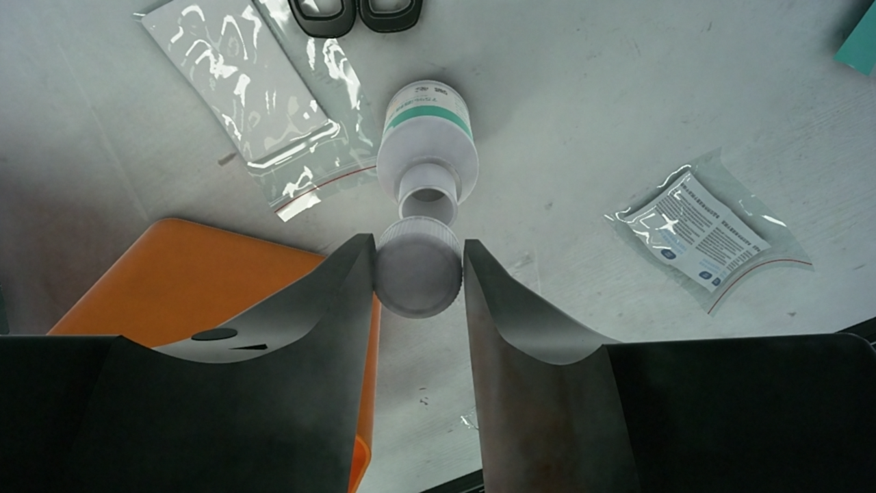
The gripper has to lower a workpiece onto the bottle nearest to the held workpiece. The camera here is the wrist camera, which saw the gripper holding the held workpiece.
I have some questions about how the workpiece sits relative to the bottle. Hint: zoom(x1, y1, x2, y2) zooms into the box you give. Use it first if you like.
zoom(310, 90, 540, 320)
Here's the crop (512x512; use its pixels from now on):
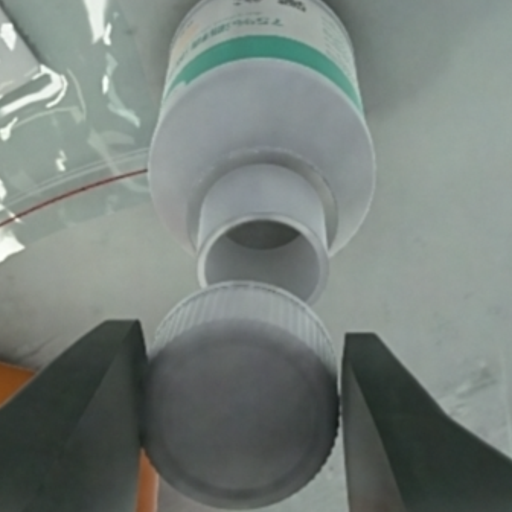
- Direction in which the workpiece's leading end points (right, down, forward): [0.00, -0.29, 0.96]
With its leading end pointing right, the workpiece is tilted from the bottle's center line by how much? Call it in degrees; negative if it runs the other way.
1
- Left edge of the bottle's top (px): (195, 270)
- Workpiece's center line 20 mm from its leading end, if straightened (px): (240, 458)
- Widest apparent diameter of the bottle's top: 134 px
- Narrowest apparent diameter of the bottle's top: 114 px
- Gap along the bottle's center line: 30.4 mm
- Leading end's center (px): (242, 372)
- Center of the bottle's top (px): (262, 270)
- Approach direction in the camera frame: [-0.02, -0.56, 0.83]
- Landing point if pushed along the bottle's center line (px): (244, 269)
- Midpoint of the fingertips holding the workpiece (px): (236, 311)
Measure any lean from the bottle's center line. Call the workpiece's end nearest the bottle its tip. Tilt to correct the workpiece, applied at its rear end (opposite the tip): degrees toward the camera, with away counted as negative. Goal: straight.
-17°
